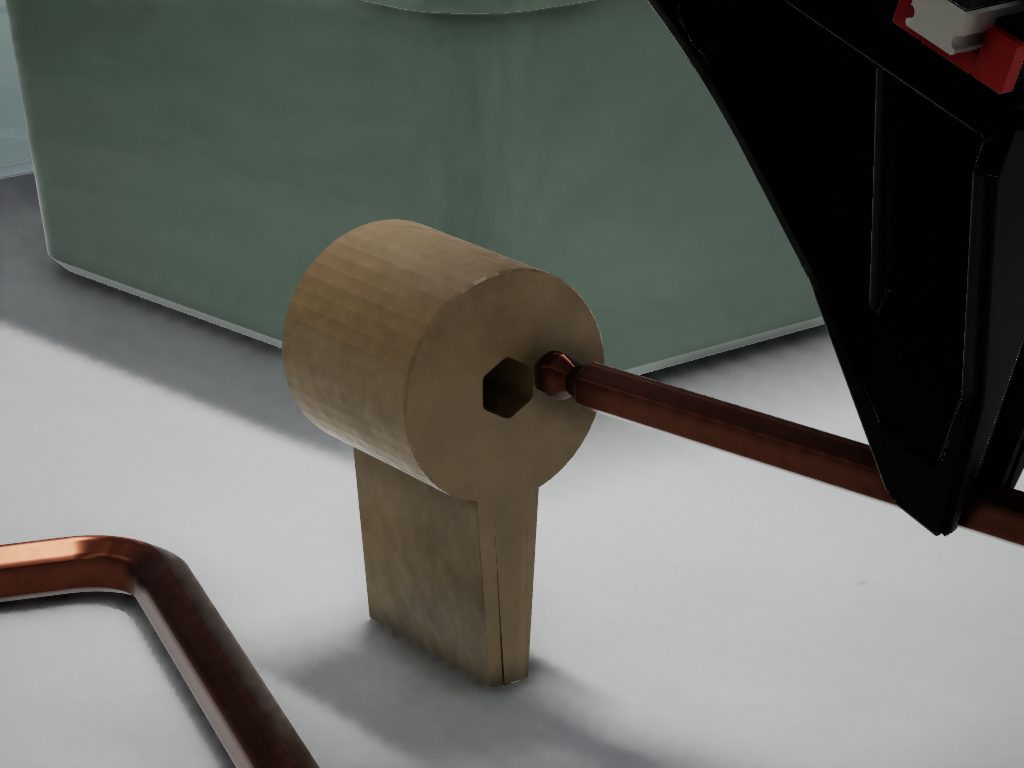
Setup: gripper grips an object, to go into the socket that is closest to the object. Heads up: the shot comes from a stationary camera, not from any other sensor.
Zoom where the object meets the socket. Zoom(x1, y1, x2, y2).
zoom(390, 260, 630, 500)
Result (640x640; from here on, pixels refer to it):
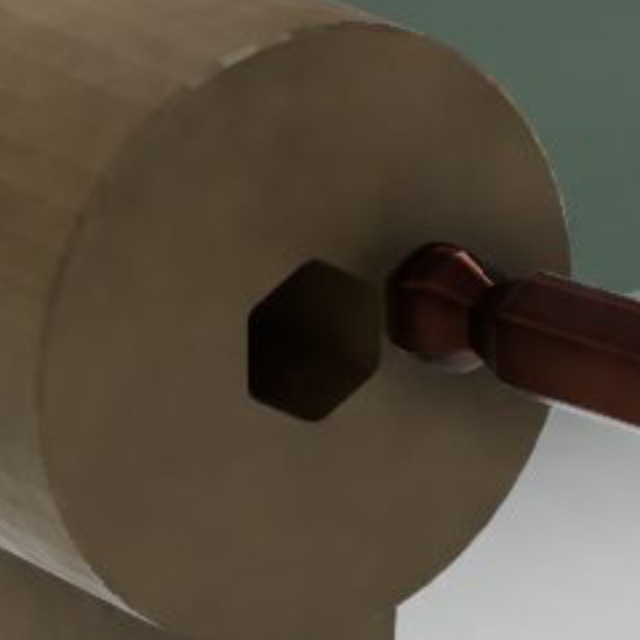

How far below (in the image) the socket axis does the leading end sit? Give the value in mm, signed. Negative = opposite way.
-5.2

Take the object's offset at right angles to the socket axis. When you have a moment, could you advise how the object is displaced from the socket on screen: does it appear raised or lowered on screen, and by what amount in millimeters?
Raised, 5.2 mm

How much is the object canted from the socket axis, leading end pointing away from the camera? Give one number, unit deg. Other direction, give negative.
-6

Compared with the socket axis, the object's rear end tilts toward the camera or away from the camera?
away

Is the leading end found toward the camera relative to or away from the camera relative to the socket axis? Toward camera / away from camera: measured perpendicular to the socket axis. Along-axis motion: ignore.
away

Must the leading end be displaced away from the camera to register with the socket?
no

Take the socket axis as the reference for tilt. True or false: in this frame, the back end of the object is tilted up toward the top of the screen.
True

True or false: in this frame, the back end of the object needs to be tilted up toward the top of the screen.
False

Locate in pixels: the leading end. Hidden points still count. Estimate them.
(406, 294)

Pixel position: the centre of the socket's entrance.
(314, 341)

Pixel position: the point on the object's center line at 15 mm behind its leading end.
(563, 343)

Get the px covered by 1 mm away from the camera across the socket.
12.0

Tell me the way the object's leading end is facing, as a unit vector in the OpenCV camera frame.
[-0.67, -0.21, 0.71]

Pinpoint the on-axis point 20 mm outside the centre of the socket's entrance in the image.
(492, 420)

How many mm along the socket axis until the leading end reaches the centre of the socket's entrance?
2.5 mm

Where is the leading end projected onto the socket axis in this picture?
(336, 350)

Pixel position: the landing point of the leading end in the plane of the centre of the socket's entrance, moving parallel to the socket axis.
(384, 284)
